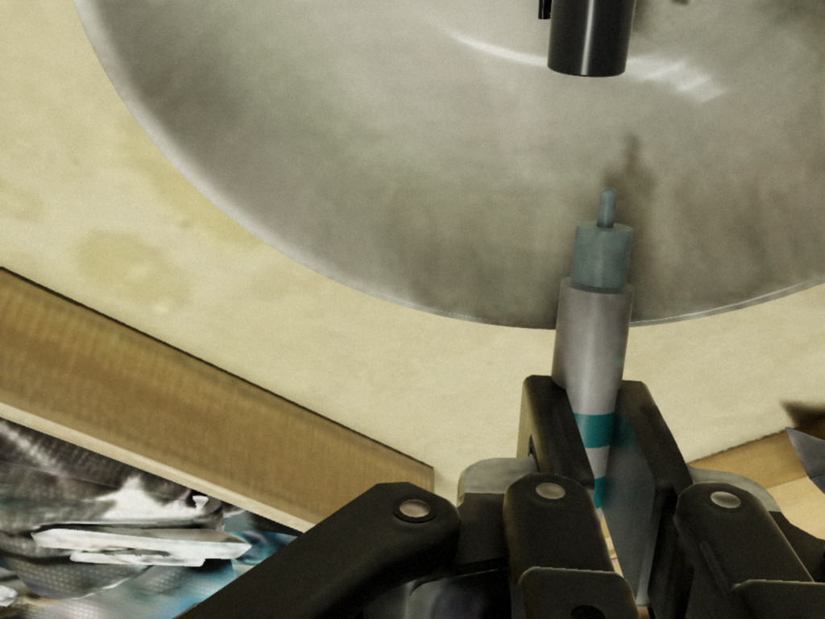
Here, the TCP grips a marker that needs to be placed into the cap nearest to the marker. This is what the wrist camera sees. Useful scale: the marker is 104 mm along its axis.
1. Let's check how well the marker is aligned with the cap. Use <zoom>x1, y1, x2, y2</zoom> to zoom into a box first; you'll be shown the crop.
<zoom>360, 30, 820, 490</zoom>
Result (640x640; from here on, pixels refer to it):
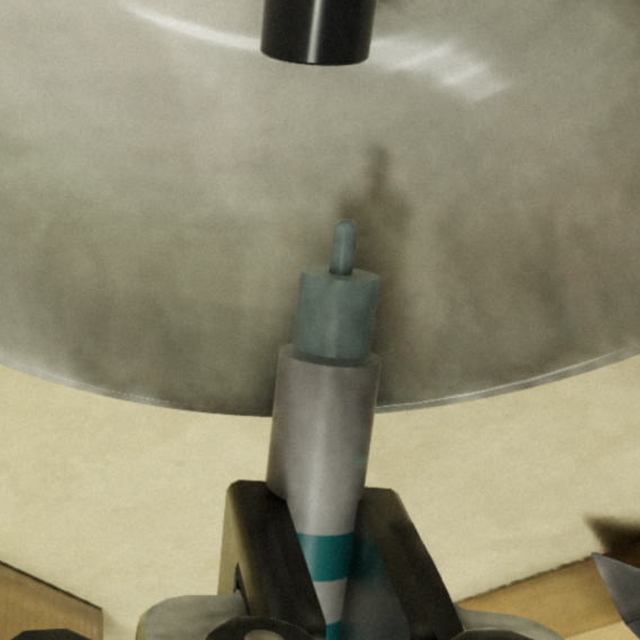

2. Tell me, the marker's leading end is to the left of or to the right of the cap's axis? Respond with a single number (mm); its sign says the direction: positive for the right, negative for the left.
+6

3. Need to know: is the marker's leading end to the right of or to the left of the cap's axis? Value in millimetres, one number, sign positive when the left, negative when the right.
-6

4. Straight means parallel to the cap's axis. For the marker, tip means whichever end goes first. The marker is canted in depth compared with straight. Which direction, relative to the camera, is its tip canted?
Away from the camera

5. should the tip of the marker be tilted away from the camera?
no

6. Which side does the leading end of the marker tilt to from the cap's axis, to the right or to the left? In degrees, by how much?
0°
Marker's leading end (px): [346, 218]
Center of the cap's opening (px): [313, 55]
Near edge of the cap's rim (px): [311, 64]
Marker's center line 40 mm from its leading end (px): [309, 532]
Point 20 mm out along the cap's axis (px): [294, 223]
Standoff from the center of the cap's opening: 19 mm
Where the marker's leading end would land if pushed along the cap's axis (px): [367, 60]
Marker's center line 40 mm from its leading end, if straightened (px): [309, 509]
